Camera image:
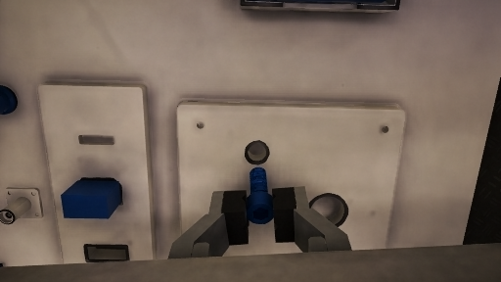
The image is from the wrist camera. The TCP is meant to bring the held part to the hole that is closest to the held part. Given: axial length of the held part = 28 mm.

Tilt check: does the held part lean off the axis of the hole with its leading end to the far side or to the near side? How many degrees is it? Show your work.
If it were straight, the held part would be seen about 22° from end-on
It's seen about 39° from end-on
Its tail end leans 39 - 22 = 17° to the far side, so its leading end points to the near side
=> near side, 17°
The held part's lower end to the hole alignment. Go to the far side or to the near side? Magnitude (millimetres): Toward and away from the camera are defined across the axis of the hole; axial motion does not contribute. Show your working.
Leading end at (257, 173), hole at (257, 152)
Gap along the axis ≈ 2.8 mm
Pushed straight in, it lands at (257, 171)
Its miss has a component of 18.5 px to the far side
Scale that way ≈ 1.88 px/mm
Offset = 18.5 / 1.88 = 9.8 mm
=> near side, 9.8 mm
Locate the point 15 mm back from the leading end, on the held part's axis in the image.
(259, 193)
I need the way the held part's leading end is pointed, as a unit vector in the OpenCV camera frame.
[-0.02, -0.55, 0.83]
